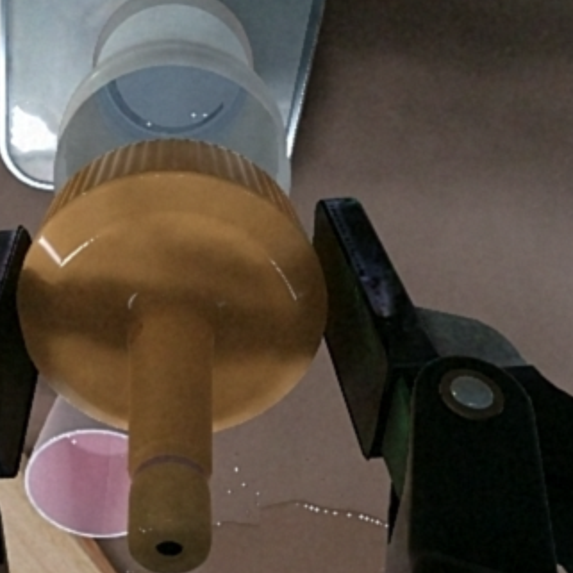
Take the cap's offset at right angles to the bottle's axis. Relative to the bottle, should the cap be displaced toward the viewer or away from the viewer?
Toward the viewer
